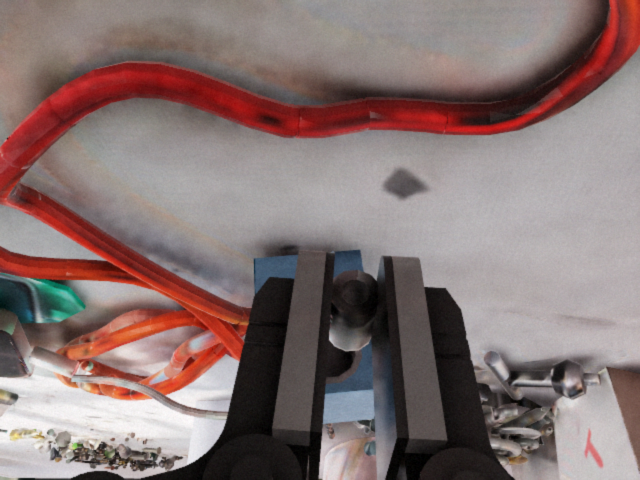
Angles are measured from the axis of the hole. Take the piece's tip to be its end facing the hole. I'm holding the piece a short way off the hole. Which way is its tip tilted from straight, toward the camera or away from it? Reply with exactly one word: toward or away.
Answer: toward
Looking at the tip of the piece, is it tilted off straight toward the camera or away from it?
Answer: Toward
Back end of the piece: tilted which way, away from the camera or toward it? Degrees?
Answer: Away from the camera, 4°
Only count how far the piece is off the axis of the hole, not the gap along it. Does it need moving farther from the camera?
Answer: Yes.
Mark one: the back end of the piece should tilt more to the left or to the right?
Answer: left
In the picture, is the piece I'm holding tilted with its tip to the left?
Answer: Yes
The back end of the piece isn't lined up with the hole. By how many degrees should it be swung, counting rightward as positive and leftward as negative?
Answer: -2°
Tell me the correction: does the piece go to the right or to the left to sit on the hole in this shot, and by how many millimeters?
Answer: To the left, 4.5 millimeters
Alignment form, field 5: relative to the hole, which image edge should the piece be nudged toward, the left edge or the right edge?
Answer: Left edge
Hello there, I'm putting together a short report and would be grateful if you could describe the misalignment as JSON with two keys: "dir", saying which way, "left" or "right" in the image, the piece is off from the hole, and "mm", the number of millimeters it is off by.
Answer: {"dir": "right", "mm": 4.5}
